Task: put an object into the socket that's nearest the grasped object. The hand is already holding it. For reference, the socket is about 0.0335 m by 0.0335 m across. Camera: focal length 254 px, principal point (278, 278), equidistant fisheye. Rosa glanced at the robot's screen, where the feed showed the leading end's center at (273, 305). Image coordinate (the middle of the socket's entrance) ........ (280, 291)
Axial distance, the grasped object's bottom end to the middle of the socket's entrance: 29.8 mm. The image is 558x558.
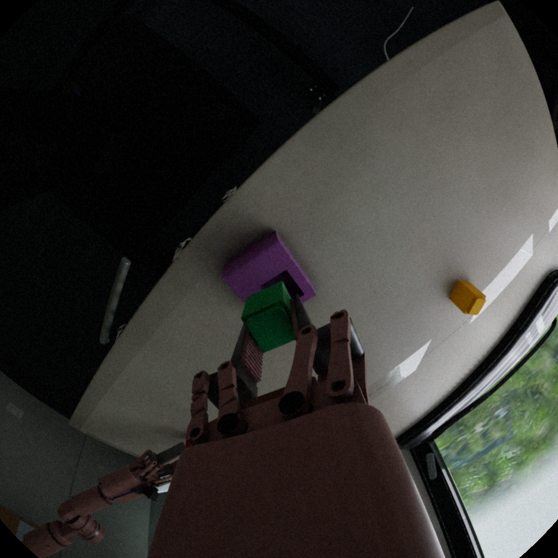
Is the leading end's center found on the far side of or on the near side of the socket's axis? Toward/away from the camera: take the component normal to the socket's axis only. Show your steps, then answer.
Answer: Leading end at (273, 305), socket at (280, 291)
Gap along the axis ≈ 29.8 mm
Pushed straight in, it lands at (269, 286)
Its miss has a component of 7.7 px to the near side
Scale that way ≈ 0.91 px/mm
Offset = 7.7 / 0.91 = 8.5 mm
So: Near side

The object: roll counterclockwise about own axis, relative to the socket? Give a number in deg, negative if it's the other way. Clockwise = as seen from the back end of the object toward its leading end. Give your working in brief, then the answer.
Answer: Across its leading end, its midline runs from (256, 312) to (290, 297)
Matched to the socket, that would run from (257, 314) to (289, 295)
So it's rolled about 8° clockwise
So: -8

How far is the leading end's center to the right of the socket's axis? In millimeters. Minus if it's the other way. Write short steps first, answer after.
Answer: Leading end at (273, 305), socket at (280, 291)
Gap along the axis ≈ 29.8 mm
Pushed straight in, it lands at (269, 286)
Its miss has a component of 9.3 px left
Scale that way ≈ 1.08 px/mm
Offset = 9.3 / 1.08 = 8.6 mm
So: -8.6

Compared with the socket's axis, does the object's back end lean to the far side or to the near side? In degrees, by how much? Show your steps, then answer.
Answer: Leading end at (273, 305)
30 mm back along its center line: (272, 322)
If it were straight, that would be at (277, 329)
The difference has a component of 7.3 px to the near side
At about 1.05 px/mm, that's 7.3 / 1.05 = 7.0 mm
Its back end leans asin(7.0 / 30) = 13° that way, so its leading end points to the far side
So: Near side, 13°

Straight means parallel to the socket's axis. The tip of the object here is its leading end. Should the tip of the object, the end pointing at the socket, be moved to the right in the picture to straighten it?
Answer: No

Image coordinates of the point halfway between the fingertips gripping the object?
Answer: (276, 318)

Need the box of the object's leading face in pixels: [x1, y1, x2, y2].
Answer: [246, 280, 298, 328]

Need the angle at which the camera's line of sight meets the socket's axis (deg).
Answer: 34°

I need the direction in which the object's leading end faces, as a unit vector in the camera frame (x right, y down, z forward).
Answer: [0.00, -0.30, 0.95]

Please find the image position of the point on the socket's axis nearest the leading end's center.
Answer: (285, 311)

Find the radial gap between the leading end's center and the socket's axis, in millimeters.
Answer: 12.1 mm
